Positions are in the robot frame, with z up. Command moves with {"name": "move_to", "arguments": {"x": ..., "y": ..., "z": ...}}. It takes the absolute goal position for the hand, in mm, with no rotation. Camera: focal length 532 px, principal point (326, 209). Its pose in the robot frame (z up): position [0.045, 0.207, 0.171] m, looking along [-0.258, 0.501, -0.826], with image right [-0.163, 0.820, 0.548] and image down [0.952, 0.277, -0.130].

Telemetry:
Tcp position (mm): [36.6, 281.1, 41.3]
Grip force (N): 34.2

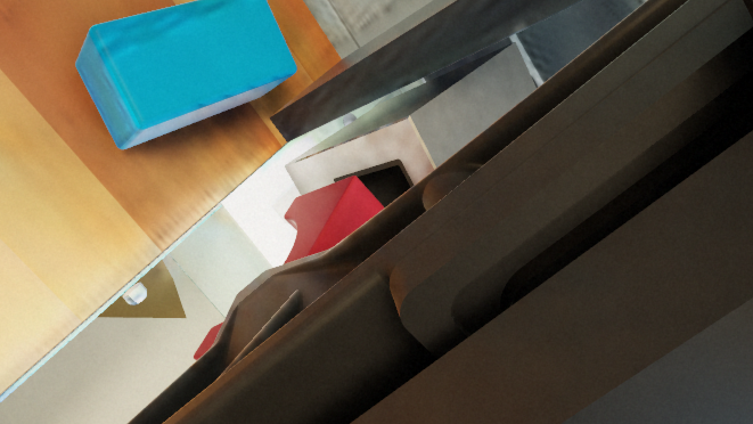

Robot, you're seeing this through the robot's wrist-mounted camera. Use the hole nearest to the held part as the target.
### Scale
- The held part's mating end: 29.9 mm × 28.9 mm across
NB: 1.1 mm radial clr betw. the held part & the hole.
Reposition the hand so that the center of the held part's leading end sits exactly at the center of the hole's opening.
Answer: {"name": "move_to", "arguments": {"x": 33.5, "y": 292.4, "z": 44.5}}
